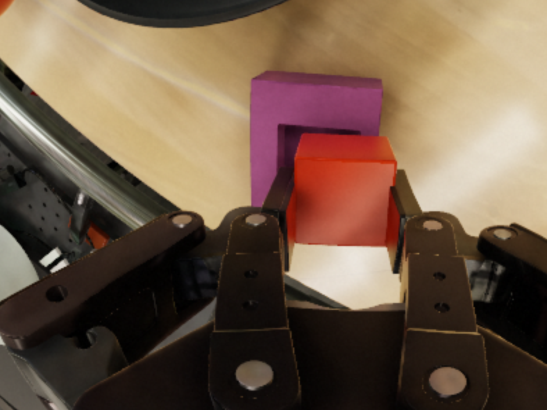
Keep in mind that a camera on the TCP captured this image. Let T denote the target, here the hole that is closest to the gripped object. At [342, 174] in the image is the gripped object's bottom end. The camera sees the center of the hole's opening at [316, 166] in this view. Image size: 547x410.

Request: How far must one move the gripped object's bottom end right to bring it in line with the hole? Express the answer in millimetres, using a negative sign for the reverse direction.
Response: -10.8

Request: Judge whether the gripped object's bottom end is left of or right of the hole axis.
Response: right

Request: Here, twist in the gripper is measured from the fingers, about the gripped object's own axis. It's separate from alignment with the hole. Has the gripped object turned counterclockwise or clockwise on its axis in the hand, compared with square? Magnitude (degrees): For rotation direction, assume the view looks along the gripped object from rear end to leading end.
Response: 0.5 deg clockwise
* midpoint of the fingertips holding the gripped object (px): [342, 188]
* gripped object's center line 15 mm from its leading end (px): [343, 190]
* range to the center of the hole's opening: 16.2 cm
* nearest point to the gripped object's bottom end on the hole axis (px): [314, 172]
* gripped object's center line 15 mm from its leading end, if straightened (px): [339, 190]
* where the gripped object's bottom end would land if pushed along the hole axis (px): [344, 167]
